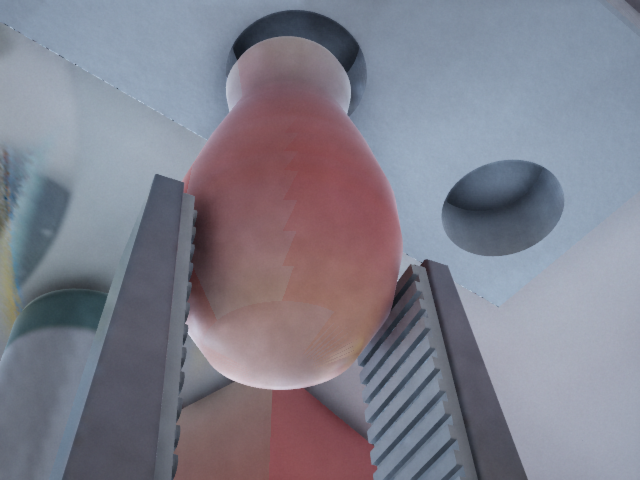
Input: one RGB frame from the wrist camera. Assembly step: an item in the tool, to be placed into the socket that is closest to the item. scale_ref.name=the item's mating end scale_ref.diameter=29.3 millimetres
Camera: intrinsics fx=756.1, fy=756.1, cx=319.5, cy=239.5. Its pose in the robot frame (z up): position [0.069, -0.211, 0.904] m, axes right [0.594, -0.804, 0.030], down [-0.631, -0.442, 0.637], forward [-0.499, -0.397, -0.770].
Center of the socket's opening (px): (296, 77)
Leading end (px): (288, 85)
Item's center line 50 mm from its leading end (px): (285, 252)
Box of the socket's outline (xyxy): [225, 10, 366, 137]
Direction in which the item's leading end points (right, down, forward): [-0.02, -0.74, 0.67]
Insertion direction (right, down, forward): [-0.03, -0.64, 0.77]
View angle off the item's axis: 36°
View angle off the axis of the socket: 27°
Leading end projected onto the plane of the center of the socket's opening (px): (288, 77)
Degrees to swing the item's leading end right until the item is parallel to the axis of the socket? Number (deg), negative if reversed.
-1
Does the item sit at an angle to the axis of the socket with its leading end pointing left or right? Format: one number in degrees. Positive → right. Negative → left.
1
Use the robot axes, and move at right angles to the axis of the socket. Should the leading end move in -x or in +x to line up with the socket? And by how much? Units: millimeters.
+x, 1.0 mm
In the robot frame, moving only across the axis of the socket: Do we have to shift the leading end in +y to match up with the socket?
No
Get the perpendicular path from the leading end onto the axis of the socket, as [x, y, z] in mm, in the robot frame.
[1.0, -1.5, 0.0]
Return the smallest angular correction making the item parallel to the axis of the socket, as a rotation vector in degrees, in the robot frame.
[-4, 7, 0]
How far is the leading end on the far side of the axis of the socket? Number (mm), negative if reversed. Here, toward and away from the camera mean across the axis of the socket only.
-0.1
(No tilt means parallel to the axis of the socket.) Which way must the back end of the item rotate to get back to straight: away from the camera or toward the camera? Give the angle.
Toward the camera, 8°
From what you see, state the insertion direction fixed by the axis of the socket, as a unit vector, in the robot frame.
[0.00, 0.00, -1.00]
